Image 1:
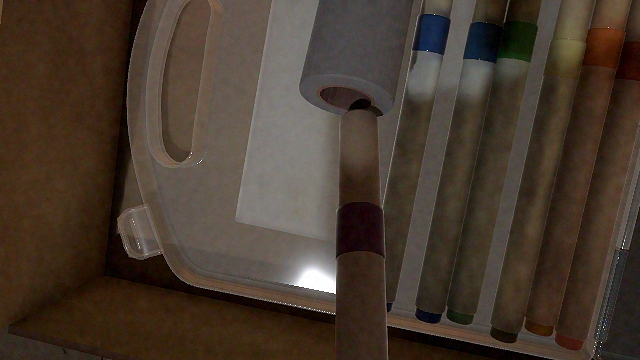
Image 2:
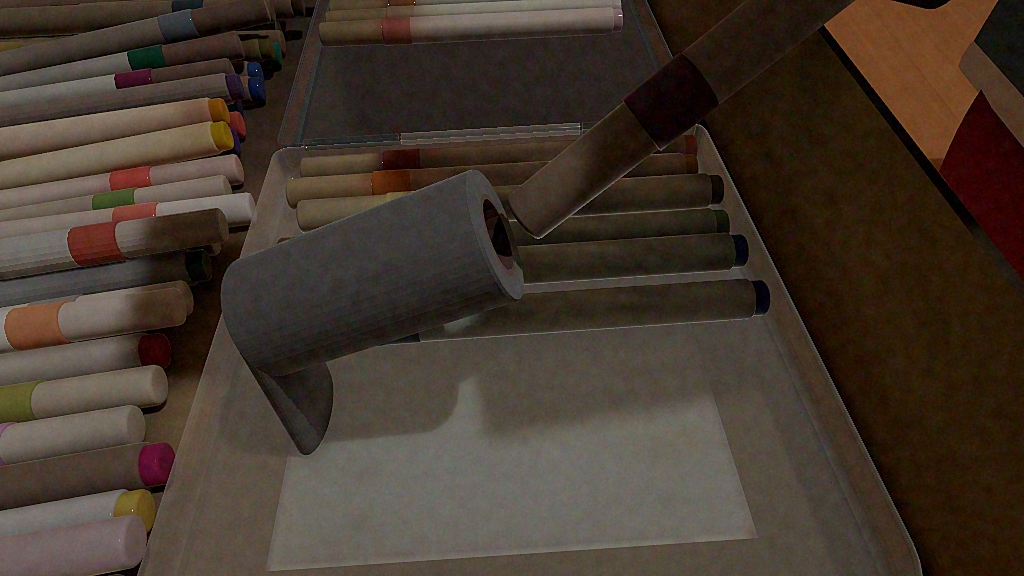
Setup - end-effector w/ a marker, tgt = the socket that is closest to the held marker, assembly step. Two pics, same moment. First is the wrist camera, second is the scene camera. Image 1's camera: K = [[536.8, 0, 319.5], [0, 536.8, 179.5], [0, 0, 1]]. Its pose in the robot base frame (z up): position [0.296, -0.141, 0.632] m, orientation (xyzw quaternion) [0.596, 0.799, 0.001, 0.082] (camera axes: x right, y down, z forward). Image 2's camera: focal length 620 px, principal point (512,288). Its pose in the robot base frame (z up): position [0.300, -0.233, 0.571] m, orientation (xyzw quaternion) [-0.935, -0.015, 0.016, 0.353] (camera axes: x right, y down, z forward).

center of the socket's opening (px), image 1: (345,98)
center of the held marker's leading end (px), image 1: (358,119)
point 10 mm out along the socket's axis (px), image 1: (337,135)
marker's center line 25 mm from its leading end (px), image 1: (359,206)
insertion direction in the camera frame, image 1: [0.20, -0.95, 0.24]
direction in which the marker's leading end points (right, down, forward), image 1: [0.03, -0.87, 0.50]
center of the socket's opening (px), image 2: (498,234)
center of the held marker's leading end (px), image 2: (521,219)
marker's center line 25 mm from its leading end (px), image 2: (634,130)
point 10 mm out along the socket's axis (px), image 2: (551,216)
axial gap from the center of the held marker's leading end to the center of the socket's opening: 4.0 mm
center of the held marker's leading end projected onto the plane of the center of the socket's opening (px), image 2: (501,226)
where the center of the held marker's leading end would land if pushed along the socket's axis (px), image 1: (361,104)
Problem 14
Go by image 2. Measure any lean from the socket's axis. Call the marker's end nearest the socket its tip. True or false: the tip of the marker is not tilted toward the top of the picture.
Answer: True
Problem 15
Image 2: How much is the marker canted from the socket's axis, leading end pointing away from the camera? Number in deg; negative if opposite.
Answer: 2
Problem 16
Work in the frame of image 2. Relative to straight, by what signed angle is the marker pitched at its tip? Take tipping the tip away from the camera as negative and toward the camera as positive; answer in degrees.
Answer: -2°
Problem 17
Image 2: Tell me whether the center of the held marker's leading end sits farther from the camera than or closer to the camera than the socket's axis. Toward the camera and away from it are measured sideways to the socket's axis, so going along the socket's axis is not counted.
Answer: farther
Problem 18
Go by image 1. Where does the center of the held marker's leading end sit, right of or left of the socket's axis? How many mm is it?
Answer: 4.3 mm right
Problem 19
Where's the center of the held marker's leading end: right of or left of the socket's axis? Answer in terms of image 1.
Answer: right
